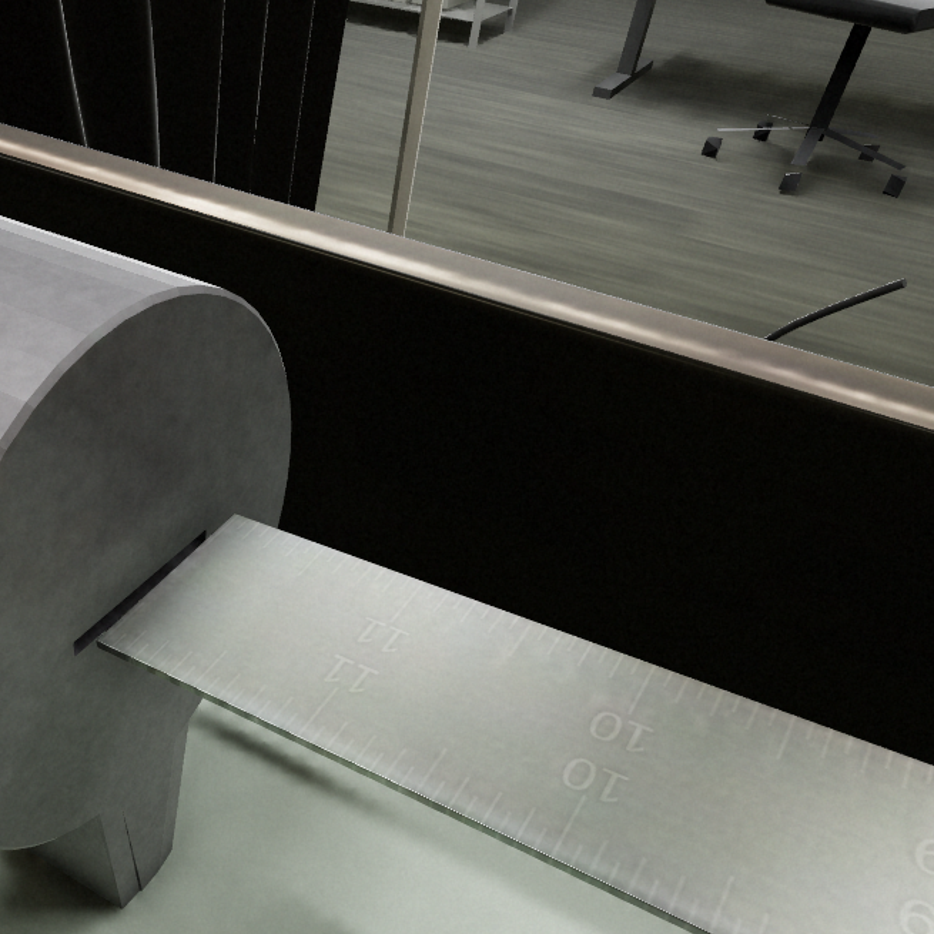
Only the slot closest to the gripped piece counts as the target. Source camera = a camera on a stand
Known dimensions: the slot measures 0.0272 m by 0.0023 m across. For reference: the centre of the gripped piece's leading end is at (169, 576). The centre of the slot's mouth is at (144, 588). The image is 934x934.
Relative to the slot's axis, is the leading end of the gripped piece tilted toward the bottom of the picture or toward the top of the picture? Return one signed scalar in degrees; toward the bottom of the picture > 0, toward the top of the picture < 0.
2

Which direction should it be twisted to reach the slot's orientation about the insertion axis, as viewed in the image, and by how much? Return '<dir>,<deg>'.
clockwise,6

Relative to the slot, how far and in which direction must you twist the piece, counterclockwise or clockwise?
Twist it 6° clockwise.

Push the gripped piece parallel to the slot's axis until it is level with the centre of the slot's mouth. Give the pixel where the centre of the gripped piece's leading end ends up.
(132, 558)

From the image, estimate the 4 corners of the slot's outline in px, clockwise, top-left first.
(73, 642), (206, 528), (205, 542), (74, 657)

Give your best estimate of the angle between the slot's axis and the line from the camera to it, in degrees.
62°

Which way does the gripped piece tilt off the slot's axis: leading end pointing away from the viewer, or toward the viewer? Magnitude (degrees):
Away, 7°

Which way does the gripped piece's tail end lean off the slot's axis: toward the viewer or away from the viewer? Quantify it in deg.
Toward, 7°

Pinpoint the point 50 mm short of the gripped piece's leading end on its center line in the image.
(590, 750)

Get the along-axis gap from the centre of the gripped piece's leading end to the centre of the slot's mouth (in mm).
5.4 mm

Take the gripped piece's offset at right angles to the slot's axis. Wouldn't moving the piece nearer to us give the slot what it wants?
No

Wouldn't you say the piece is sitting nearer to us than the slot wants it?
Yes
